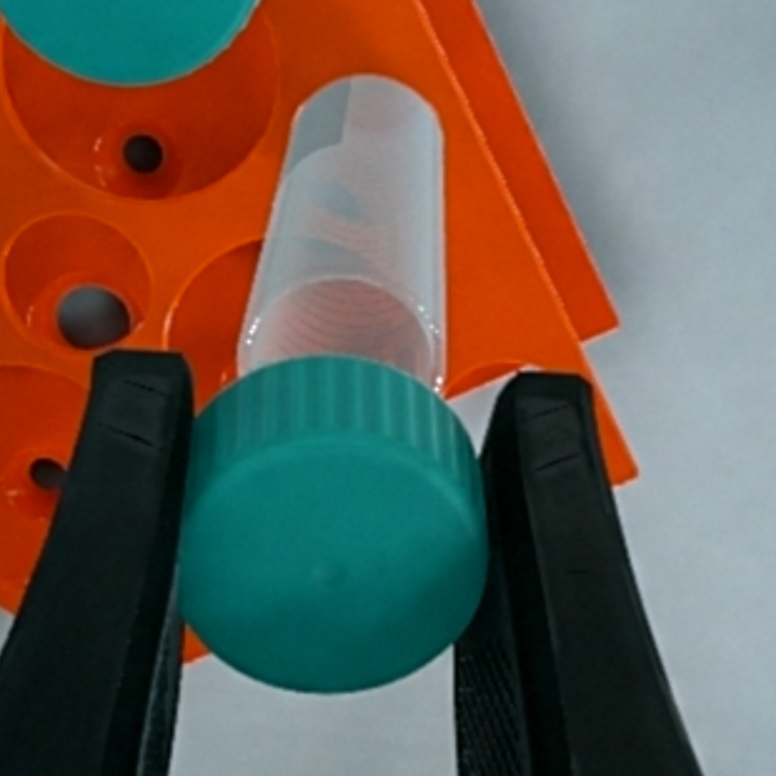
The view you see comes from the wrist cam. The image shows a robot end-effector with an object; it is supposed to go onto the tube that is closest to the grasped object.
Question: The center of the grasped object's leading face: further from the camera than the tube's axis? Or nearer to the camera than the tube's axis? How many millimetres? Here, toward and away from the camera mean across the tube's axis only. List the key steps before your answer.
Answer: Leading end at (327, 487), tube at (341, 365)
Gap along the axis ≈ 21.4 mm
Pushed straight on, it lands at (343, 369)
Its miss has a component of 4.0 px further from the camera
Scale that way ≈ 11.54 px/mm
Offset = 4.0 / 11.54 = 0.3 mm
Final answer: further, 0.3 mm
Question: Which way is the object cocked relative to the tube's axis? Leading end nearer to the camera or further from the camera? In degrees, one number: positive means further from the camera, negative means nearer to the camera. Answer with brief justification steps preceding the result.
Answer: Leading end at (327, 487)
10 mm back along its center line: (329, 569)
If it were straight, that would be at (318, 555)
The difference has a component of 12.8 px further from the camera
At about 13.4 px/mm, that's 12.8 / 13.4 = 1.0 mm
Its rear end leans asin(1.0 / 10) = 6° that way, so its leading end points nearer to the camera
Final answer: -6
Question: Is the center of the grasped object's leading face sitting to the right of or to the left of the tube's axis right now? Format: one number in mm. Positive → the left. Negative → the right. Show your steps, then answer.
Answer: Leading end at (327, 487), tube at (341, 365)
Gap along the axis ≈ 21.4 mm
Pushed straight on, it lands at (343, 369)
Its miss has a component of 2.0 px to the right
Scale that way ≈ 12.54 px/mm
Offset = 2.0 / 12.54 = 0.2 mm
Final answer: -0.2
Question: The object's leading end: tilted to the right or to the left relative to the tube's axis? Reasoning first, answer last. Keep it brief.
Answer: Leading end at (327, 487)
10 mm back along its center line: (329, 569)
If it were straight, that would be at (318, 555)
The difference has a component of 12.5 px to the right
At about 15.33 px/mm, that's 12.5 / 15.33 = 0.8 mm
Its rear end leans asin(0.8 / 10) = 5° that way, so its leading end points to the left
Final answer: left
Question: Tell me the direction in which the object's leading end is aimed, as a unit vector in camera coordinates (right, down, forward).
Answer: [-0.08, -0.54, 0.84]
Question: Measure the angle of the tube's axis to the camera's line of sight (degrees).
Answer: 23°
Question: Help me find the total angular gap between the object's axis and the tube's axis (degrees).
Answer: 7°
